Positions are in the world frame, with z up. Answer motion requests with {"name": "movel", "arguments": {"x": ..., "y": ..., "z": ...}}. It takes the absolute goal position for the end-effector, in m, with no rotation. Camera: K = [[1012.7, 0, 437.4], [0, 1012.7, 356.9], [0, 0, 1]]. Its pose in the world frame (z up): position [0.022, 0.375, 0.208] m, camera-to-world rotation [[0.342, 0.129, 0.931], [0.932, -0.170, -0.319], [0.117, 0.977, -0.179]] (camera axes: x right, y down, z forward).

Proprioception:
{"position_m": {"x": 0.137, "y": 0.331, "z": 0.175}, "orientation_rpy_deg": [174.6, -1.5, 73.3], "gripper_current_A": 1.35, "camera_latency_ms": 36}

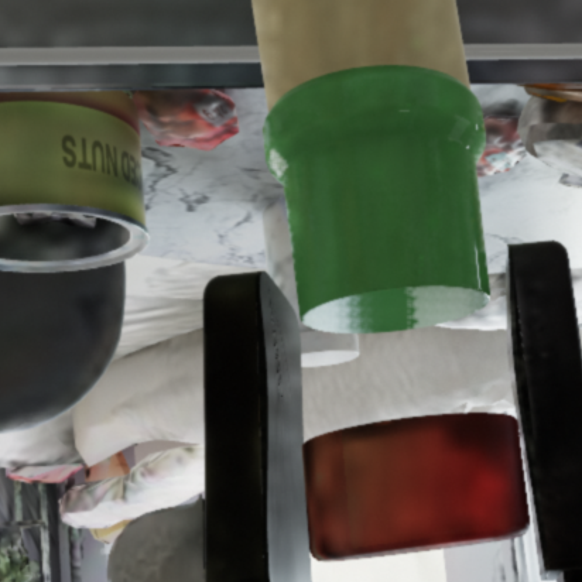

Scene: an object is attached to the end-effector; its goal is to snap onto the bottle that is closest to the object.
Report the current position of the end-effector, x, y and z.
{"x": 0.137, "y": 0.331, "z": 0.175}

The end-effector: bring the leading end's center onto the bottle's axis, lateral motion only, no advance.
{"name": "movel", "arguments": {"x": 0.133, "y": 0.332, "z": 0.175}}
